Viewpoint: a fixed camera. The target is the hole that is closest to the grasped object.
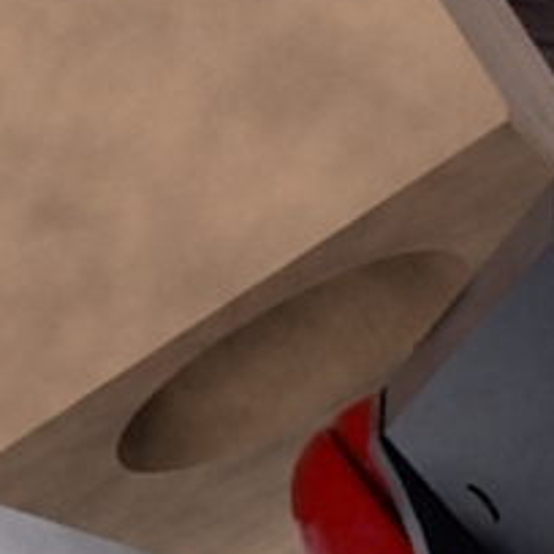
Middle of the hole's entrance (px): [292, 364]
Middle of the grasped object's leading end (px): [332, 421]
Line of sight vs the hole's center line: 73 degrees
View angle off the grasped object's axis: 78 degrees
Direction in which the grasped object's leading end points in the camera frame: [-0.62, -0.73, 0.30]
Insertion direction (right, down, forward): [-0.46, -0.82, 0.34]
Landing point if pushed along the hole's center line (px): [296, 361]
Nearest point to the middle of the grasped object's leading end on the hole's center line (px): [327, 424]
